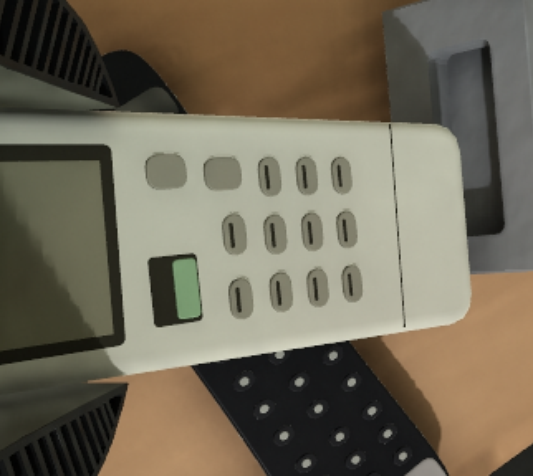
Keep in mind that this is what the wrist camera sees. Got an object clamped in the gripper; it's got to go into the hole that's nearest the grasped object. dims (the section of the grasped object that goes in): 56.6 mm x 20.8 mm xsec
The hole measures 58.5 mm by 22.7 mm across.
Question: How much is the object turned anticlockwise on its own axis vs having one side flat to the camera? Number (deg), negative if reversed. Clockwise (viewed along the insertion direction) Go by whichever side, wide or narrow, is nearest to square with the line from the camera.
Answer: 2
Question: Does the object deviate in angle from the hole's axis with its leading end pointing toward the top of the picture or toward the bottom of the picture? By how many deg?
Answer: 1° up
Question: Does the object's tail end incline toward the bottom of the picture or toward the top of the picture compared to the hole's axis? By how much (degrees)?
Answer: 1° down
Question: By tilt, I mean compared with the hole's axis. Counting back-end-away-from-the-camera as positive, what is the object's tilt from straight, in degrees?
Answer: 13 degrees
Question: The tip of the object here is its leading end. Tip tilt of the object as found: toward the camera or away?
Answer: As found, the tip is tilted 13° toward the camera.
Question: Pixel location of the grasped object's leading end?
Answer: [446, 224]
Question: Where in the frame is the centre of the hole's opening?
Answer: [465, 140]
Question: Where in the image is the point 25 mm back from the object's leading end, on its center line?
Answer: [378, 228]
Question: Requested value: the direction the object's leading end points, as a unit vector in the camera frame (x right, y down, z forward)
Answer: [0.76, -0.06, 0.64]
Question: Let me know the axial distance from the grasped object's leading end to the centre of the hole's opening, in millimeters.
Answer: 10.7
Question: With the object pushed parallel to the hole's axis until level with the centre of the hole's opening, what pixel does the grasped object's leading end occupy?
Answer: [466, 222]
